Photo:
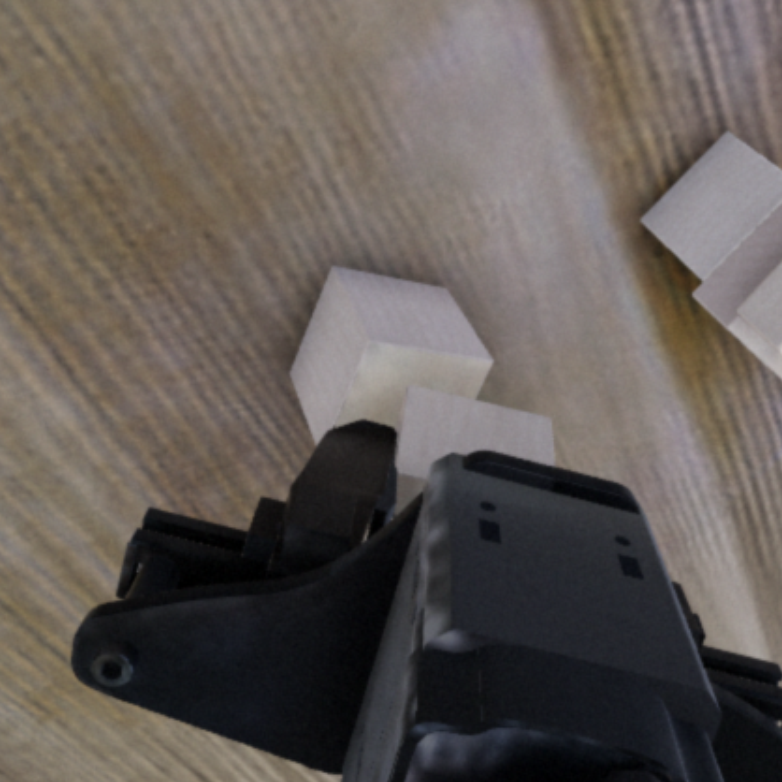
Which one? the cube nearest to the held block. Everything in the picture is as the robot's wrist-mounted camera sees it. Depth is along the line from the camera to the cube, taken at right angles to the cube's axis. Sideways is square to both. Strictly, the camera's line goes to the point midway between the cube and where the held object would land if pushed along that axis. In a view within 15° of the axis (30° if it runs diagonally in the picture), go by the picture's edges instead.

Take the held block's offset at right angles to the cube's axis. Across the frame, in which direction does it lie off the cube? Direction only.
right
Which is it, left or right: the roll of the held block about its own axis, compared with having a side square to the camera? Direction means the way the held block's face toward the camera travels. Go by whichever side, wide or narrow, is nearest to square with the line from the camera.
Right
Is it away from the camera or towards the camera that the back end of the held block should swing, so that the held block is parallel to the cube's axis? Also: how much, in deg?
14° away
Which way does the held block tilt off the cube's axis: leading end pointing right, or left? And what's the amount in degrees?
19° right
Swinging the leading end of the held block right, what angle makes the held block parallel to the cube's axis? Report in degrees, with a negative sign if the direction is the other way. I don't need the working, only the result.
-19
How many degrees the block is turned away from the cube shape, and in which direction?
9° counterclockwise
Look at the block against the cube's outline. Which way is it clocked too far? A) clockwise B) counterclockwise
B
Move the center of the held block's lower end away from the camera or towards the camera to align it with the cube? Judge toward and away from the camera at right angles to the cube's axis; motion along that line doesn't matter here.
Towards
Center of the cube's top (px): (408, 409)
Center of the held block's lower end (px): (462, 457)
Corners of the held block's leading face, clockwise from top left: (408, 381), (552, 416), (512, 528), (376, 496)
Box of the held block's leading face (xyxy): [376, 381, 552, 528]
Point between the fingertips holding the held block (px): (457, 500)
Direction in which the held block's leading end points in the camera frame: [0.06, -0.44, 0.90]
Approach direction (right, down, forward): [-0.33, -0.50, 0.80]
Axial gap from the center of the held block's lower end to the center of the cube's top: 14.8 mm
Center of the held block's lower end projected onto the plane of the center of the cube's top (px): (438, 411)
